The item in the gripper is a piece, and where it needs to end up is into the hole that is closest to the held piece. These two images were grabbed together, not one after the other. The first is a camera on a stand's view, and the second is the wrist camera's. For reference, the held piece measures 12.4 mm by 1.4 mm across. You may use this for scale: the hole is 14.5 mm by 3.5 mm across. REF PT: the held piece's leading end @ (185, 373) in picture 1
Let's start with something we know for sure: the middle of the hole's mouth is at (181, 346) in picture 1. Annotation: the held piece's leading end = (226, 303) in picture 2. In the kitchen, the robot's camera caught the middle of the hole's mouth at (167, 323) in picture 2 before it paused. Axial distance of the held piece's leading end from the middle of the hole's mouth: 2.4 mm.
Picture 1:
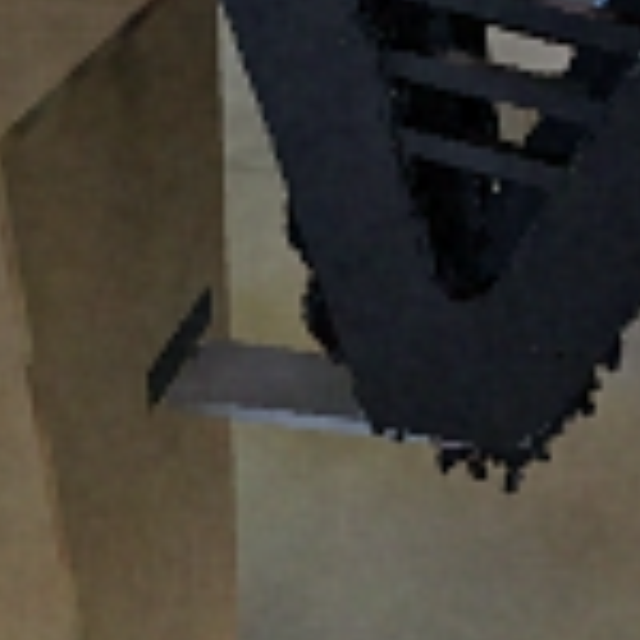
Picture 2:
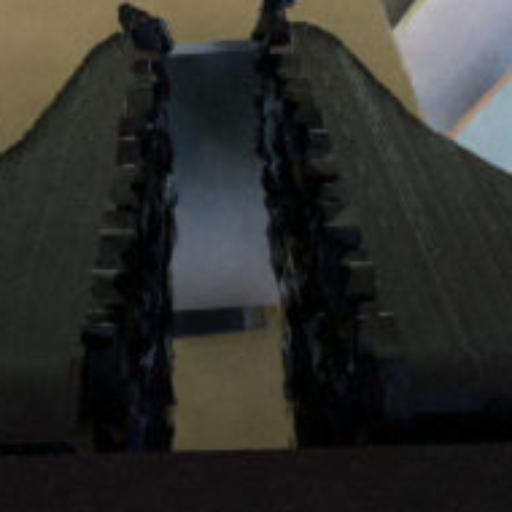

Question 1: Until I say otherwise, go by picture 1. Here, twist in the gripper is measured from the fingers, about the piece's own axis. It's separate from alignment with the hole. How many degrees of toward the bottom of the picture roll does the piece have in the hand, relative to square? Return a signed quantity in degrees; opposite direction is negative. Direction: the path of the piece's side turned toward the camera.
2

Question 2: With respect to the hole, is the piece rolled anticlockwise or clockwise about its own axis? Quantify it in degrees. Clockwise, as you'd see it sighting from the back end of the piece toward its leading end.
4° clockwise

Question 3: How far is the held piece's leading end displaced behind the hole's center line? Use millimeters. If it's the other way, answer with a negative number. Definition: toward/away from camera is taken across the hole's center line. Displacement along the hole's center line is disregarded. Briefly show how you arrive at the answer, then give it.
Picture 1: leading end at (185, 373), hole at (181, 346)
Picture 2: leading end at (226, 303), hole at (167, 323)
Let g be the gap along the axis, d the offset away from picture 1's camera, and s the offset downward in picture 1
s ≈ 2.3 mm
In picture 1 it looks 0.7 mm out along the axis: 0.95 g + 0.31 d = 0.7
In picture 2 it looks 5.4 mm across the axis (right is positive): -0.87 d + 0.48 s = 5.4
Solving: g = 2.3 mm, d = -4.9 mm
Answer: -4.9

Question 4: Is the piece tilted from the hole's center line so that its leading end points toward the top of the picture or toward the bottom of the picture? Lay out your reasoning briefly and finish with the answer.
Leading end at (185, 373)
10 mm back along its center line: (288, 386)
If it were straight, that would be at (288, 397)
The difference has a component of 11.5 px toward the top of the picture
At about 11.09 px/mm, that's 11.5 / 11.09 = 1.0 mm
Its back end leans asin(1.0 / 10) = 6° that way, so its leading end points toward the bottom of the picture
Answer: down

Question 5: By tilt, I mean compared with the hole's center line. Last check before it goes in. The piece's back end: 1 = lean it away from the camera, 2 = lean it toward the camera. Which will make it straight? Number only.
1

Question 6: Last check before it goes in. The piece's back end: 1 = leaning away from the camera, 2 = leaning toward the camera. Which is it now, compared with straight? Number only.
2
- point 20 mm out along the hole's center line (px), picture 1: (379, 394)
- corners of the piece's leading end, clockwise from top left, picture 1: (206, 336), (208, 351), (163, 411), (161, 396)
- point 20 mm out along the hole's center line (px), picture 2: (155, 149)
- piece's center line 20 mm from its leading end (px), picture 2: (218, 144)
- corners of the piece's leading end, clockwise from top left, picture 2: (155, 301), (295, 292), (297, 304), (156, 314)
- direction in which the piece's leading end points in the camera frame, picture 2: [0.10, 0.76, 0.64]
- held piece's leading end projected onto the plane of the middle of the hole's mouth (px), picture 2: (227, 322)
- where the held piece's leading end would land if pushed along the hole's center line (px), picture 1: (161, 367)
